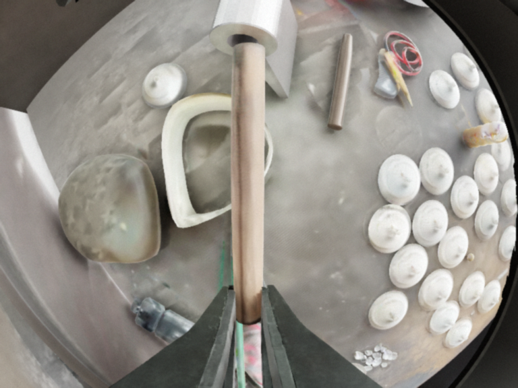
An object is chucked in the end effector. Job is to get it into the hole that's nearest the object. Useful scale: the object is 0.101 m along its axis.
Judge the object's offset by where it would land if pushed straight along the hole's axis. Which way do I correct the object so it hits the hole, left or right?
left
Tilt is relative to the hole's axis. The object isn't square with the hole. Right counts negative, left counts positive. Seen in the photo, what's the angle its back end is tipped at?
-9°
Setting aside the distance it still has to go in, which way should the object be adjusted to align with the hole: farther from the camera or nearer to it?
Farther
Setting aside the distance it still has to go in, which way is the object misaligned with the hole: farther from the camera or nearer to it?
Nearer
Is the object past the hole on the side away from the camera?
No
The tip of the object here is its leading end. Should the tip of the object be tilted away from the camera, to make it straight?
Yes
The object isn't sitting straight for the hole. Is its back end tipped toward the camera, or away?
Away
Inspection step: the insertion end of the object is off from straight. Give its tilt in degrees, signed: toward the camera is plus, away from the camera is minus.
6°
